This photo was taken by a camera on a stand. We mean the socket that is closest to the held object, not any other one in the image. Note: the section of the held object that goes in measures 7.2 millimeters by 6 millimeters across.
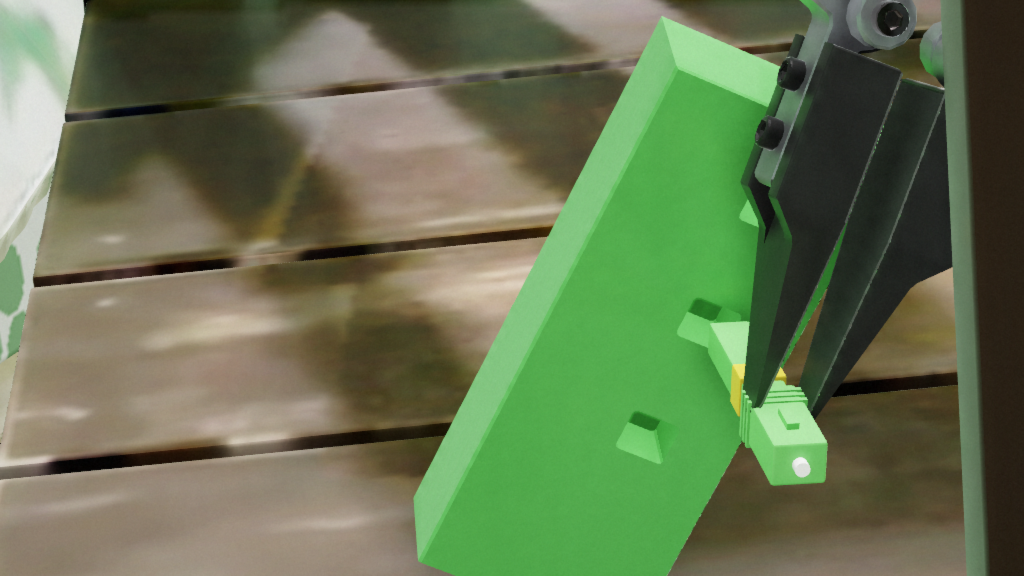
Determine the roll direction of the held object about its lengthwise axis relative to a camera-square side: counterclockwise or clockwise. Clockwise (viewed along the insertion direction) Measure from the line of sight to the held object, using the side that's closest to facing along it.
clockwise
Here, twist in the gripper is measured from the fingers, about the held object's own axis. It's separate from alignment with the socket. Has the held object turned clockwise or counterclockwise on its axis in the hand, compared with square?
counterclockwise
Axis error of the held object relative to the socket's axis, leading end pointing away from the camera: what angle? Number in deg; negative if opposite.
1
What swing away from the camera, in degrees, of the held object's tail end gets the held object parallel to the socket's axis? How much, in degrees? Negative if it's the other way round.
1
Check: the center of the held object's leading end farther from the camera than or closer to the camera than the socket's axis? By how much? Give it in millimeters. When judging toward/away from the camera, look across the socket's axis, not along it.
2 mm farther
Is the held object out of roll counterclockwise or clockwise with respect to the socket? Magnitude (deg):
24 deg counterclockwise
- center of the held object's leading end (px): [728, 336]
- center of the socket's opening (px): [709, 324]
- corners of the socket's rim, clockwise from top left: [695, 296], [743, 315], [722, 353], [675, 334]
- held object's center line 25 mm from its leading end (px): [762, 398]
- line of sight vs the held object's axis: 27 deg
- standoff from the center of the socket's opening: 2 mm
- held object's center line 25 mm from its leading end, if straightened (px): [747, 404]
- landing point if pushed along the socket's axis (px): [726, 330]
